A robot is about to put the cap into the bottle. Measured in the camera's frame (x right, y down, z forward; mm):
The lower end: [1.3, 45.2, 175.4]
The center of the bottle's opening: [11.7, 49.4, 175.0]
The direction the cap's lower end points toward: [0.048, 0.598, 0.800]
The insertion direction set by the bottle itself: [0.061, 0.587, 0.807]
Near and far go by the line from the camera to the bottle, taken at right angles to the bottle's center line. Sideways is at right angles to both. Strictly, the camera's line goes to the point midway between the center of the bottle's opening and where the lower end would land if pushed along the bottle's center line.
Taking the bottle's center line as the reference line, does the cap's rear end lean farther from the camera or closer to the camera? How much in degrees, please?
Farther, 1 degree
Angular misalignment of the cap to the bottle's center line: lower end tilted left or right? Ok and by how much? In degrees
Left, 1 degree
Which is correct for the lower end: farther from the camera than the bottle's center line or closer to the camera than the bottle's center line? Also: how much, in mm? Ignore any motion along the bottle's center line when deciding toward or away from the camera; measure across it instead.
Farther, 4.3 mm
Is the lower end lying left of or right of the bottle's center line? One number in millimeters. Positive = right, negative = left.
-10.1
